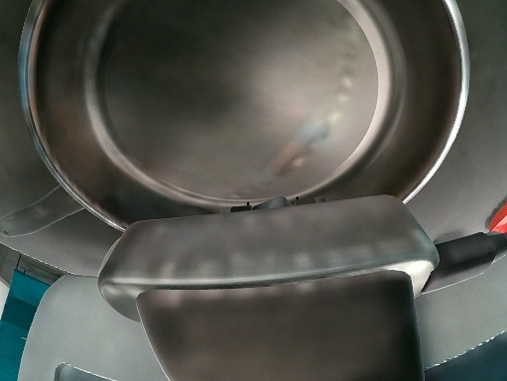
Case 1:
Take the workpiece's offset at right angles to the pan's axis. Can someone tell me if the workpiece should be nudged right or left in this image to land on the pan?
It should be nudged left.
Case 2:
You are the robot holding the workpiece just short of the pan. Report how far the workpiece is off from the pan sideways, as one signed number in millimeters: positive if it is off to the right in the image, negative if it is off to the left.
+14.1 mm
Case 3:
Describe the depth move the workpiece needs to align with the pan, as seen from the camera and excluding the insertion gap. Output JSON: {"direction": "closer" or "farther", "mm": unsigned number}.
{"direction": "closer", "mm": 19.8}
